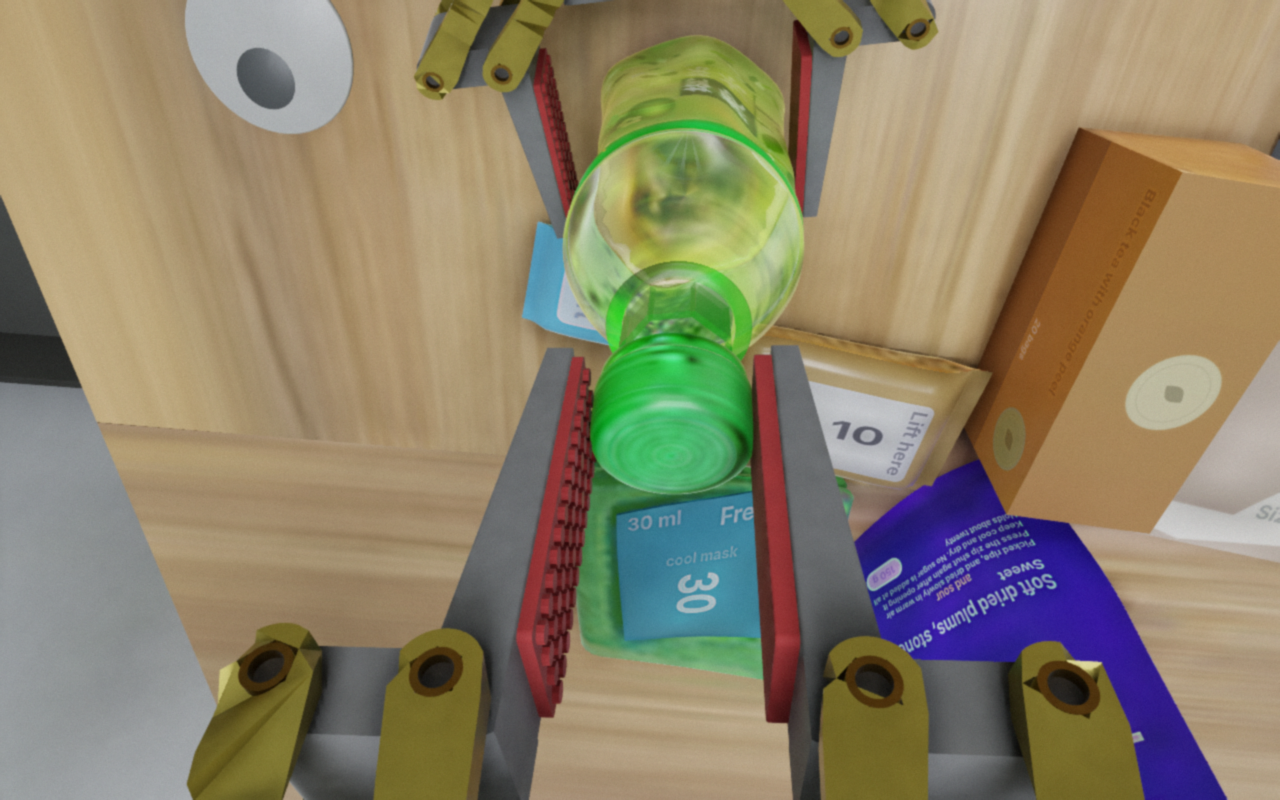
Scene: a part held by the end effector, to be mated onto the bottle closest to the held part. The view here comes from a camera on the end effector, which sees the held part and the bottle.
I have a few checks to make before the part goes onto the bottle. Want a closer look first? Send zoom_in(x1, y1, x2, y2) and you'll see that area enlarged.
zoom_in(510, 200, 750, 440)
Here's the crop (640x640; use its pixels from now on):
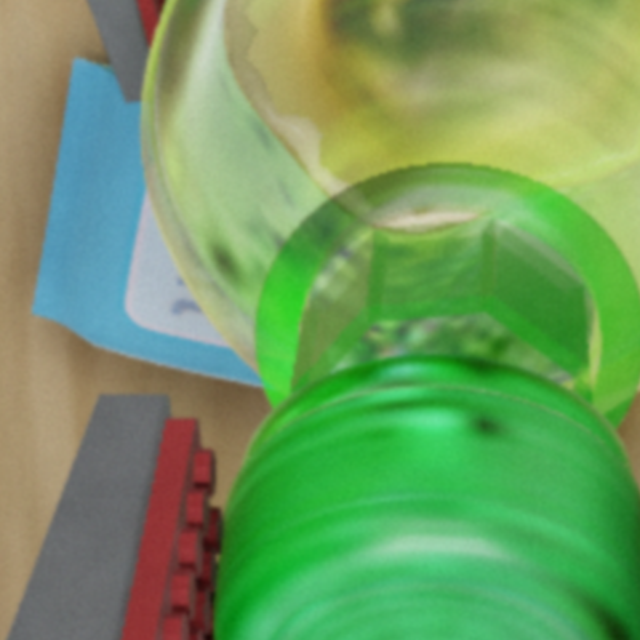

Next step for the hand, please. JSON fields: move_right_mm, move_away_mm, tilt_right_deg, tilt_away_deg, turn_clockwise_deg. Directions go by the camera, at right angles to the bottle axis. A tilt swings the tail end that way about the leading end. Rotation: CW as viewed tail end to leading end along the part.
{"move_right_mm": 0.4, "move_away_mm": 2.2, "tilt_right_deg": -1, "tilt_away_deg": -17, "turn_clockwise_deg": 0}

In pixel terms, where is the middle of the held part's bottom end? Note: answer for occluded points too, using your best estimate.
[436, 487]

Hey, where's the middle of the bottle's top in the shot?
[444, 432]

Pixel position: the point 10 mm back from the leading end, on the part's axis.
[433, 597]

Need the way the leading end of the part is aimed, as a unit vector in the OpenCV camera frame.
[0.05, -0.77, 0.63]

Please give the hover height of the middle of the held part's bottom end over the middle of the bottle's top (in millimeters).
11.4

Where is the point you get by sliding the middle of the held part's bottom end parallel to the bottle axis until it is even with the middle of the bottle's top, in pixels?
[440, 407]

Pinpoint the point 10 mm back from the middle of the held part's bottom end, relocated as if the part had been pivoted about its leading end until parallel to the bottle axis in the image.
[431, 566]
